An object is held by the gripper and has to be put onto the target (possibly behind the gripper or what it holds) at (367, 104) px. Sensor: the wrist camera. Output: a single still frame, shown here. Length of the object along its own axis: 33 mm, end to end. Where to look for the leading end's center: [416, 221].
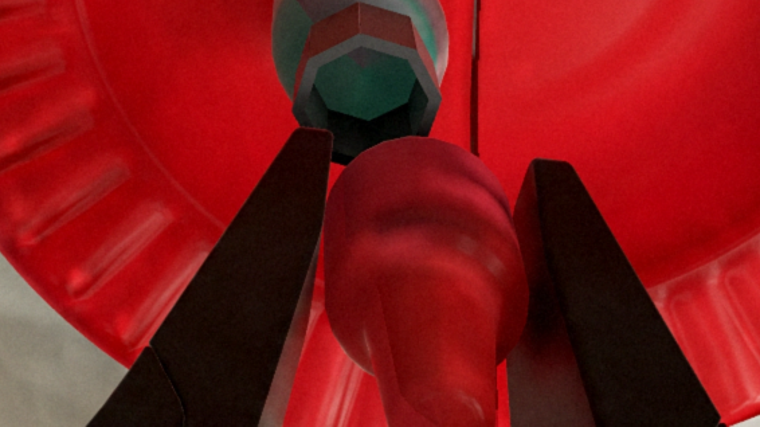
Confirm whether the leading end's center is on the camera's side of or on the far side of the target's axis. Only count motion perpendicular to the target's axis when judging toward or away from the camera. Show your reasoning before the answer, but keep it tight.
Leading end at [416, 221], target at [367, 104]
Gap along the axis ≈ 8.6 mm
Pushed straight on, it lands at [411, 188]
Its miss has a component of 88.1 px away from the camera
Scale that way ≈ 8.0 px/mm
Offset = 88.1 / 8.0 = 11.0 mm
So: far side
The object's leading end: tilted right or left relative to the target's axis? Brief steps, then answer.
Leading end at [416, 221]
30 mm back along its center line: [426, 399]
If it were straight, that would be at [439, 379]
The difference has a component of 14.3 px left
At about 11.75 px/mm, that's 14.3 / 11.75 = 1.2 mm
Its back end leans asin(1.2 / 30) = 2° that way, so its leading end points right
So: right
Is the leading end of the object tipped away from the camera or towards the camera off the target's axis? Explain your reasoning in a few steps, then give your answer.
If it were straight, the object would be seen about 27° from end-on
It's seen about 31° from end-on
Its back end leans 31 - 27 = 4° away from the camera, so its leading end points towards the camera
So: towards
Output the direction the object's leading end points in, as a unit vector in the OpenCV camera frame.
[0.06, -0.44, 0.89]
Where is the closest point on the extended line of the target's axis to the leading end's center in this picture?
[369, 133]
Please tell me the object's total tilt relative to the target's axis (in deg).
4 deg
